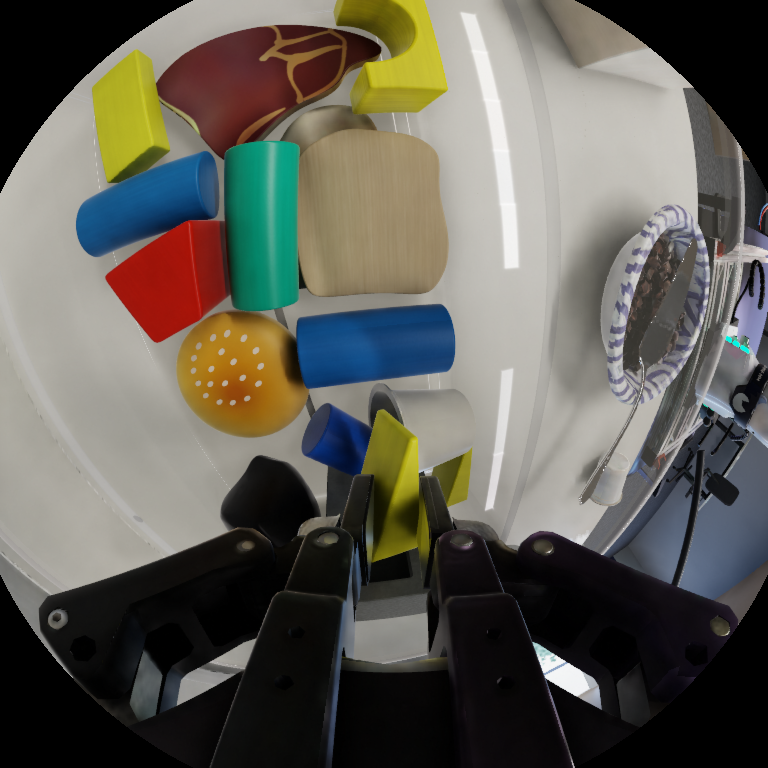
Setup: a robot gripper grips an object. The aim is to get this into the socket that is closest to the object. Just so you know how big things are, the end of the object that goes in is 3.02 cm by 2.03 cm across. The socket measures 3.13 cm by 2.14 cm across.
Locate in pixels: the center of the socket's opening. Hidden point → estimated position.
(383, 549)

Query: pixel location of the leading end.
(382, 531)

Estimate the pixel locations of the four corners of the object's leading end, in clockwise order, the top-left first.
(349, 516), (391, 504), (420, 547), (370, 564)

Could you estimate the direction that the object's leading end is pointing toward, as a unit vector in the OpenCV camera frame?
[0.09, 0.96, 0.26]

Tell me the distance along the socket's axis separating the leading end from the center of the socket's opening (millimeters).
16 mm

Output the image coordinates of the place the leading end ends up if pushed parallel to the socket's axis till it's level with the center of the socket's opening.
(385, 548)

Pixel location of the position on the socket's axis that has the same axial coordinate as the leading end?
(380, 532)

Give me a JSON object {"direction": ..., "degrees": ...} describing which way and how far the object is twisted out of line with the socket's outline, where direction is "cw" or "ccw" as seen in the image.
{"direction": "ccw", "degrees": 15.5}

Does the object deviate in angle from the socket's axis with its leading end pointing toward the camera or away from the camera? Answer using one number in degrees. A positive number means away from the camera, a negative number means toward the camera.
-16.1

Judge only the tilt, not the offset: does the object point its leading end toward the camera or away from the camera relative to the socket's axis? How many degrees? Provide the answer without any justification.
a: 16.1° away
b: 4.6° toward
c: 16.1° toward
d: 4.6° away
c

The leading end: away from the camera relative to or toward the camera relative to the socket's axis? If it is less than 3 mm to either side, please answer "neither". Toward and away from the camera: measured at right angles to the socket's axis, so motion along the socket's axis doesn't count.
neither

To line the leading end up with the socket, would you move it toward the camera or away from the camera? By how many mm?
0 mm

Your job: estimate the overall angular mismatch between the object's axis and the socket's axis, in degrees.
16.2°

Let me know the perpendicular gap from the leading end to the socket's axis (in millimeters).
1 mm
